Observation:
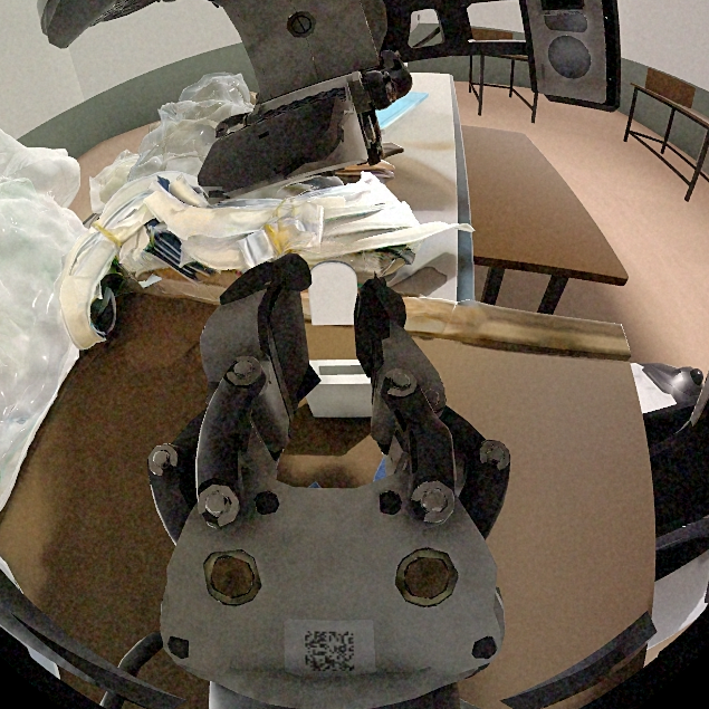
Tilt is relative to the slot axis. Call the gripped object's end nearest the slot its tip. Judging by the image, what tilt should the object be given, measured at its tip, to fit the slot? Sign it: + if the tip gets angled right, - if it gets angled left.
4°
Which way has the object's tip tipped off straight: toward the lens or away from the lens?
Away from the lens, by 7°.
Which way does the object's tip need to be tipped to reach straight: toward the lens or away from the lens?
Toward the lens, by 7°.
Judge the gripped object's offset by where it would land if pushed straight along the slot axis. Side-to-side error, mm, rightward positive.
1.0 mm
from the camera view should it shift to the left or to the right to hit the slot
to the left
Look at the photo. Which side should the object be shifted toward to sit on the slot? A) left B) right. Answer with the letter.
A
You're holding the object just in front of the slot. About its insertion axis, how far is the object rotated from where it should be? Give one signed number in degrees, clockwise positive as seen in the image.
-4°
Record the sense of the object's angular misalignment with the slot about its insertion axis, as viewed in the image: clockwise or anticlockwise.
anticlockwise
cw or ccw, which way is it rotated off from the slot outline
ccw
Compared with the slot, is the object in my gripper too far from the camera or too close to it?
It's too far from the camera.
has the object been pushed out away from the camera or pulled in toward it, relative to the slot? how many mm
pushed out away from the camera, 5.7 mm
